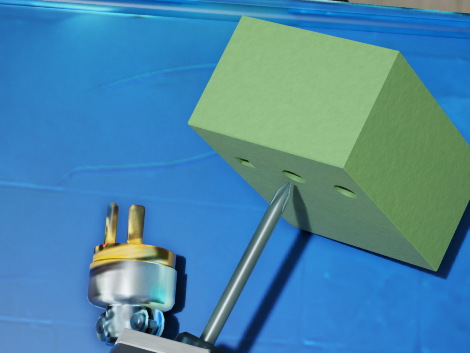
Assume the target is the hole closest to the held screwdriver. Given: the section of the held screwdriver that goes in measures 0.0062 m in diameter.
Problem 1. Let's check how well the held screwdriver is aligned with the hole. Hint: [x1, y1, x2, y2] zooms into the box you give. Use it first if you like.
[210, 130, 310, 230]
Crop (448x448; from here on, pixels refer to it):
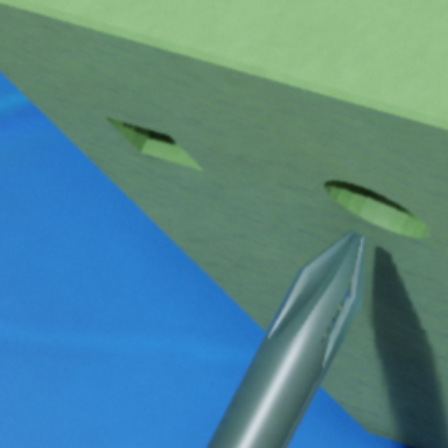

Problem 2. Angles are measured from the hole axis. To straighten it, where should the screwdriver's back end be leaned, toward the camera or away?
It should be leaned toward the camera.

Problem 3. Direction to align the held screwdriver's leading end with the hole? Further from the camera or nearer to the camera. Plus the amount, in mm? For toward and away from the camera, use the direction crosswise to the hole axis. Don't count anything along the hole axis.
0.1 mm further
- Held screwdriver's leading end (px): (357, 234)
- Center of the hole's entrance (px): (377, 209)
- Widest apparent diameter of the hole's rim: 117 px
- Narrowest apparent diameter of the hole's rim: 29 px
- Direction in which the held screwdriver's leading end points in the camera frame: [0.46, -0.88, 0.14]
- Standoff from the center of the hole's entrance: 2.7 mm
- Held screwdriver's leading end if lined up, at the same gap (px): (363, 237)
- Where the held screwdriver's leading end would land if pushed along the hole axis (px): (371, 206)
